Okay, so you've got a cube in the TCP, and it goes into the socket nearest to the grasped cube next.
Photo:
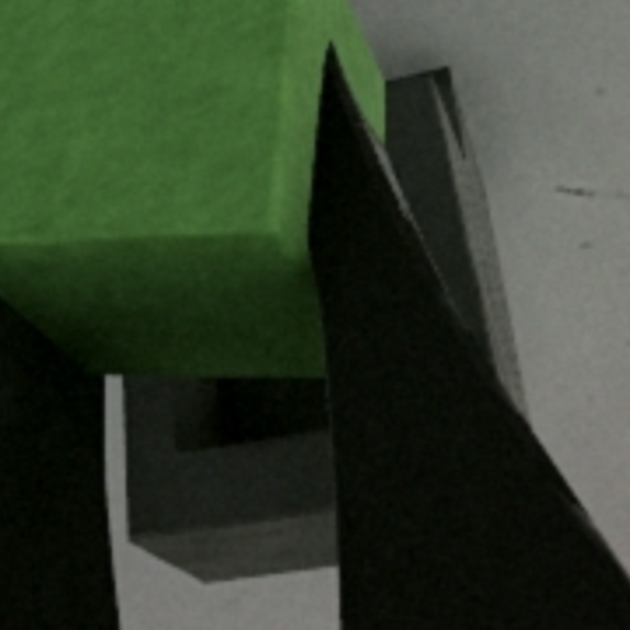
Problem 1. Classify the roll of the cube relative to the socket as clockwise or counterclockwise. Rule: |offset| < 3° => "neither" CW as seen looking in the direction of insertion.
clockwise
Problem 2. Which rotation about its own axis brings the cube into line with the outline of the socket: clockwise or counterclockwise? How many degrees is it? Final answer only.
counterclockwise, 10°
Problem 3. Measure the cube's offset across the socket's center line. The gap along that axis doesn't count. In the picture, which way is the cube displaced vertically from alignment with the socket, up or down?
Down
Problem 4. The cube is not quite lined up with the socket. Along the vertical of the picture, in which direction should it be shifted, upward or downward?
Upward
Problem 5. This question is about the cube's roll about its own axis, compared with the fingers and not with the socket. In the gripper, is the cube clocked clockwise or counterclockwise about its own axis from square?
clockwise
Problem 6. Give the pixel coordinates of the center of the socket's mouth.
(289, 304)
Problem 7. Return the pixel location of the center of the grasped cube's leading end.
(229, 226)
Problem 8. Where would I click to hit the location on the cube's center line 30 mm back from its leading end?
(121, 87)
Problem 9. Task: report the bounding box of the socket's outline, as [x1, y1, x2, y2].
[161, 164, 443, 454]
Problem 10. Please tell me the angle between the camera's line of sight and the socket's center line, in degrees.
26°
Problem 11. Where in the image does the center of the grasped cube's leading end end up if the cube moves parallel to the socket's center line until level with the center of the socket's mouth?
(317, 337)
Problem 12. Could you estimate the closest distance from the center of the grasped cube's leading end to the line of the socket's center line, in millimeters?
6.1 mm
